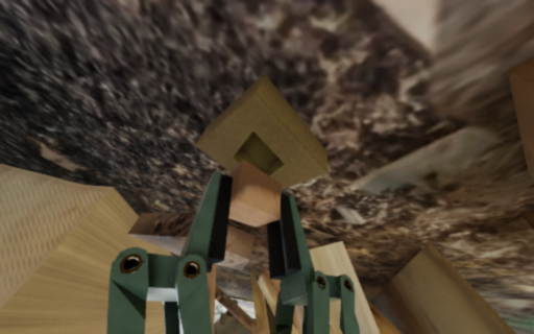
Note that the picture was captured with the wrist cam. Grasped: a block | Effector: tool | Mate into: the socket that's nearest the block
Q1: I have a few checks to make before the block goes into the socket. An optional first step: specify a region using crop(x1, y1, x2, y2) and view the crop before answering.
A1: crop(170, 70, 360, 260)
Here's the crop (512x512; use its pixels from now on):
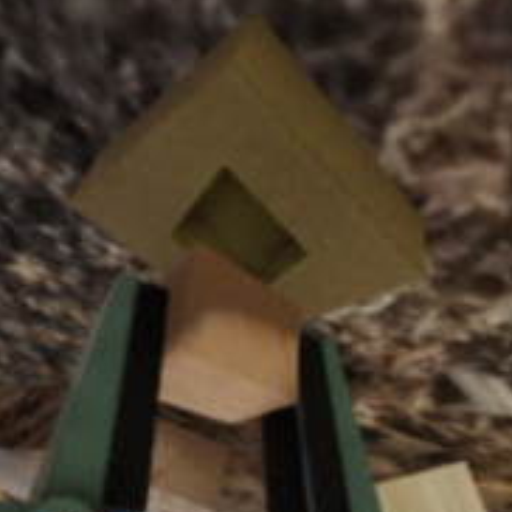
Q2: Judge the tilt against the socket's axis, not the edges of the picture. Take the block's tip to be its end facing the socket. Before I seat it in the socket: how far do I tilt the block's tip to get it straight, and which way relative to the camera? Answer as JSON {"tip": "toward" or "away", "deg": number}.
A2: {"tip": "away", "deg": 8}
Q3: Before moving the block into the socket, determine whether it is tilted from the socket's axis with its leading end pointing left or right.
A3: Left
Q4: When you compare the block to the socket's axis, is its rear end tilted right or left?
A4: Right
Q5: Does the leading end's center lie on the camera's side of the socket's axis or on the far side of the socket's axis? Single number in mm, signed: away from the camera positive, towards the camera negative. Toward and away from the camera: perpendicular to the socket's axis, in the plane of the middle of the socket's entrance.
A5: -7
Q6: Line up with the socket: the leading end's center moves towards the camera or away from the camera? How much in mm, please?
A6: 7 mm away
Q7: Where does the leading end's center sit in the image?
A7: [223, 300]
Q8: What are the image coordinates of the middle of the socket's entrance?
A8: [238, 242]
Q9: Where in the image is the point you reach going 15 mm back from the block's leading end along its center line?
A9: [215, 352]
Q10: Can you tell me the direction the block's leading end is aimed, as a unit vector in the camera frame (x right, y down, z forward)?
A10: [0.09, -0.84, 0.53]
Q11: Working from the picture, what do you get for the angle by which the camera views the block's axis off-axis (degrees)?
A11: 63
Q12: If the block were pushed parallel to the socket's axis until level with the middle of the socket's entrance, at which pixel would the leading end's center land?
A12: [244, 227]
